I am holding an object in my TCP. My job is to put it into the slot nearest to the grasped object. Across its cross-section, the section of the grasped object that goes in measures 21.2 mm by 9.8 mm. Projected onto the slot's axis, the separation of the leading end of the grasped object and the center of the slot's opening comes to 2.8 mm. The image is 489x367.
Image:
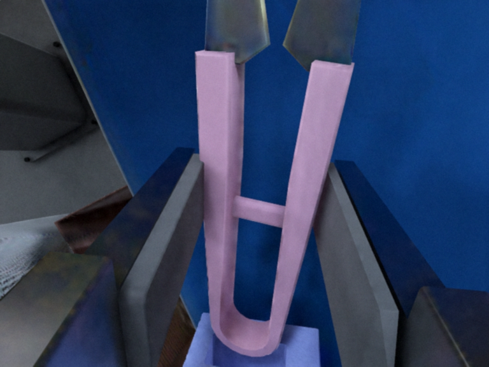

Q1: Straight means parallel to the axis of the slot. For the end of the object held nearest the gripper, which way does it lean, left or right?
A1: right
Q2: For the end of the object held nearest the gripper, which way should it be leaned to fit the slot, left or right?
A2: left
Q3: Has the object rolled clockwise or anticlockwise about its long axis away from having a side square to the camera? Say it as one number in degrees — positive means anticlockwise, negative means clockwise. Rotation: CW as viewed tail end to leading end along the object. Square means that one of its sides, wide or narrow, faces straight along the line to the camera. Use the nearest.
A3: -13.1
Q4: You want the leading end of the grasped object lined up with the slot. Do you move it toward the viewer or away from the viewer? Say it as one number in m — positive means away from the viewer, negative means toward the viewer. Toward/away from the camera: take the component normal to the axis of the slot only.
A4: -0.002
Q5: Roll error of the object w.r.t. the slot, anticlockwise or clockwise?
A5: Clockwise
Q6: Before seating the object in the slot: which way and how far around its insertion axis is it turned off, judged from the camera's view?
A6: clockwise 9.2°
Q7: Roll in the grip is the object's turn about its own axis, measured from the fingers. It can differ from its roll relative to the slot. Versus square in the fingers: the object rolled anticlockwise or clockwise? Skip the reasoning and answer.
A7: Clockwise
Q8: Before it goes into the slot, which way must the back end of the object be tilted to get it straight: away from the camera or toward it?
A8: The back end must be tilted 5.0° away from the camera.
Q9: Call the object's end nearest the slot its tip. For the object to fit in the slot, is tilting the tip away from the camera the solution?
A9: No
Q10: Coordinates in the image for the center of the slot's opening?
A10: (246, 353)
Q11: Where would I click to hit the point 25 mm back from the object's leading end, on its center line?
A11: (253, 274)
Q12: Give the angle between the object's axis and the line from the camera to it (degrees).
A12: 37.6
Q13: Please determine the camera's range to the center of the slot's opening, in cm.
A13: 10.7 cm
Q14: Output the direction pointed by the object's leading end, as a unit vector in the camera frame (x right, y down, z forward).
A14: [-0.06, 0.88, 0.46]
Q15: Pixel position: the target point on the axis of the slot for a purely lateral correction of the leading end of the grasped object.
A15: (247, 346)
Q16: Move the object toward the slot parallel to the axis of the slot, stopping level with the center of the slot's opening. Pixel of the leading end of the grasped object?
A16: (246, 347)
